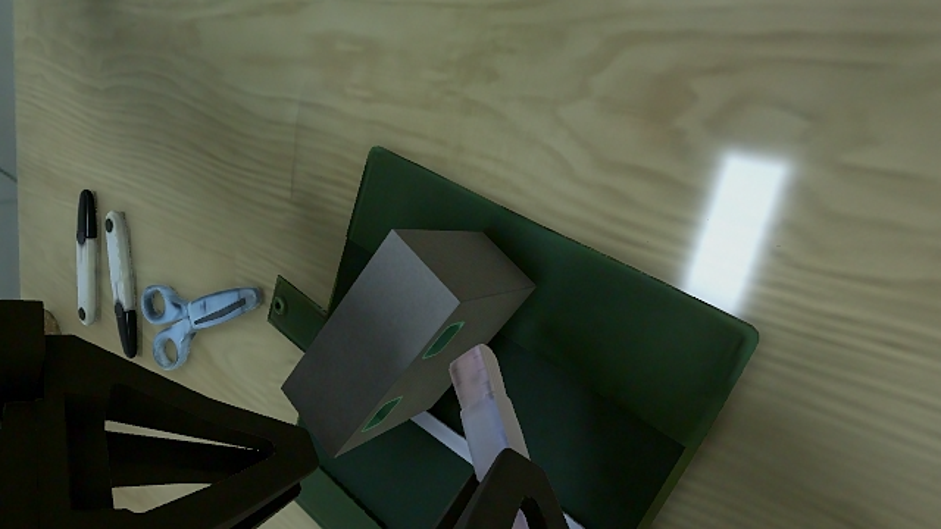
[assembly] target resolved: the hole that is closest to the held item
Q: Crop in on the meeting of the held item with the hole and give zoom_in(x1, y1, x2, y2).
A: zoom_in(350, 210, 600, 460)
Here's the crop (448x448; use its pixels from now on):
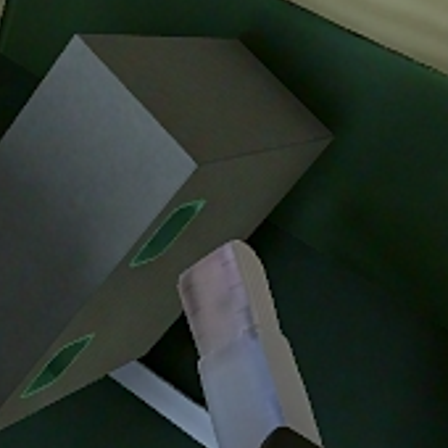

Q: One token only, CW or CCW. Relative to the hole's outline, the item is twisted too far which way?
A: CW

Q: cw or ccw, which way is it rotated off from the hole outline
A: cw

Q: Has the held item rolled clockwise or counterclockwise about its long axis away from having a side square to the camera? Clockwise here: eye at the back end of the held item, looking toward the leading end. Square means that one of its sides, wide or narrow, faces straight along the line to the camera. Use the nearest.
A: counterclockwise

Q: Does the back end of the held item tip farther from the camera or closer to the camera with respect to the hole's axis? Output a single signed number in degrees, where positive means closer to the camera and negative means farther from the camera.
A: +23

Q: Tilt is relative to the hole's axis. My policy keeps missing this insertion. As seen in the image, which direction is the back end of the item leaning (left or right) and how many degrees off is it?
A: Left, 22 degrees

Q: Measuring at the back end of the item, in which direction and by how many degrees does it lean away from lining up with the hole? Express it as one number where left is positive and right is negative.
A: +22°

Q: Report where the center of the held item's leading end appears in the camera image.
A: [215, 259]

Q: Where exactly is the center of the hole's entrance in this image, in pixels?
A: [168, 233]

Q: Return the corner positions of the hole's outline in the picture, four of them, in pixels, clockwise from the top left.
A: [175, 209], [206, 200], [161, 254], [128, 266]

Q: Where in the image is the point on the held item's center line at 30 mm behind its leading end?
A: [257, 403]

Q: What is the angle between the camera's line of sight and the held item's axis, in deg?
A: 58°

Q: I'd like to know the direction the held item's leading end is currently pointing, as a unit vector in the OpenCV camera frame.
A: [-0.24, -0.71, 0.66]

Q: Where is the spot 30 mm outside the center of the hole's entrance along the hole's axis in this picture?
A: [272, 351]

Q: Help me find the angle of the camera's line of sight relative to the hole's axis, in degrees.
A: 75°

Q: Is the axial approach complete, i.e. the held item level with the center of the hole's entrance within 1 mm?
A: no

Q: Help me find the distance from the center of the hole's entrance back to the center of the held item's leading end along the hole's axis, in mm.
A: 10.0 mm

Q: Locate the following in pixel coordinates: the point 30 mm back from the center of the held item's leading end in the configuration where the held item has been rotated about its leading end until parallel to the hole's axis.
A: [323, 380]

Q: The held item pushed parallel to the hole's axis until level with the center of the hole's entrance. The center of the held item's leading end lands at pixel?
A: [181, 221]
